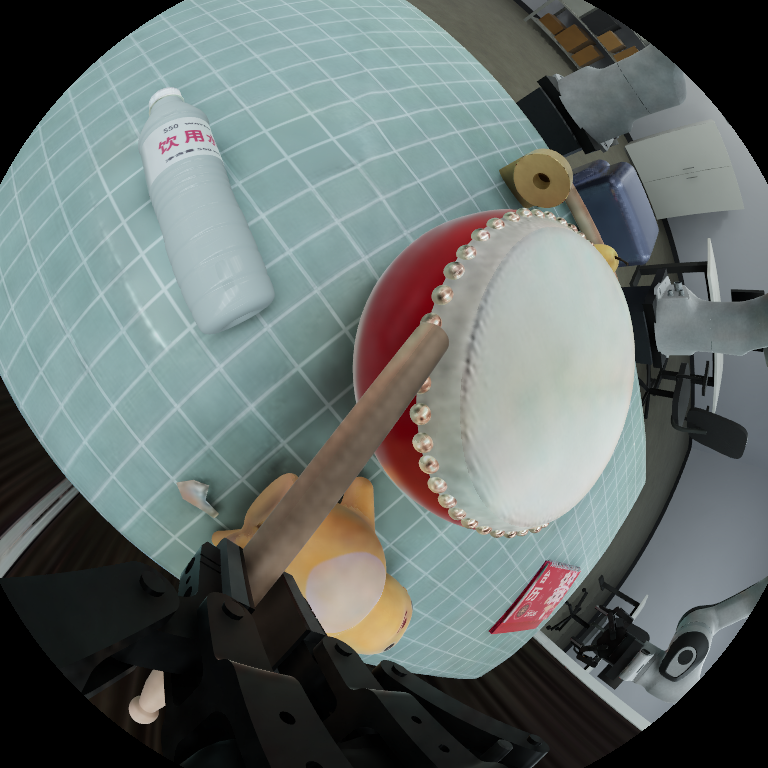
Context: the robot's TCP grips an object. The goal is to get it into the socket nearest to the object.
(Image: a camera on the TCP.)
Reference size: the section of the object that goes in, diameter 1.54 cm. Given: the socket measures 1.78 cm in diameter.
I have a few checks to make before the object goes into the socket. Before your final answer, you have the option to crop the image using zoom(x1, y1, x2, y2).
zoom(260, 90, 650, 480)
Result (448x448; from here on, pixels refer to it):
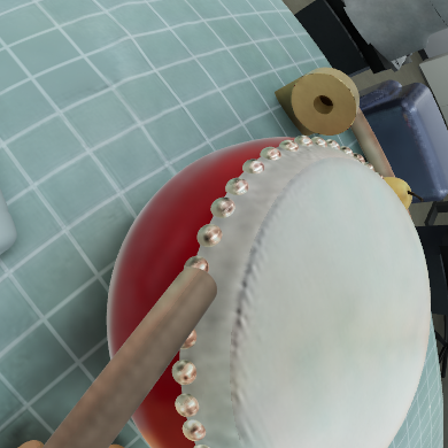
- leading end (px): (202, 278)
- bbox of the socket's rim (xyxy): [313, 95, 333, 114]
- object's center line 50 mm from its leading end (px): (120, 389)
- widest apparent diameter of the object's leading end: 36 px
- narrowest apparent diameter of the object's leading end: 20 px
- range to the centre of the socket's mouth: 33.1 cm
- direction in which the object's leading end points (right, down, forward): [0.57, -0.74, 0.36]
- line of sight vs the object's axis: 55 degrees
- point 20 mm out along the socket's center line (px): (319, 109)
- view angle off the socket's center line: 17 degrees

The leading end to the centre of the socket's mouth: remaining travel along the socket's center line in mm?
Can't tell exactly from this far: probably 213 to 247 mm. A closer look would settle it.
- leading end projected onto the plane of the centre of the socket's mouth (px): (322, 109)
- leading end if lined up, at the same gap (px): (202, 269)

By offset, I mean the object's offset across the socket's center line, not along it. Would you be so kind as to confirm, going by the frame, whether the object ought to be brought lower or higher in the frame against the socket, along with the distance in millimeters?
Higher, 5 mm

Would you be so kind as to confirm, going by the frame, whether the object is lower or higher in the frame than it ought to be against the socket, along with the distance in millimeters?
Lower, 5 mm

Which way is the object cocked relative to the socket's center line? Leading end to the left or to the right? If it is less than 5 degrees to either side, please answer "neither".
neither
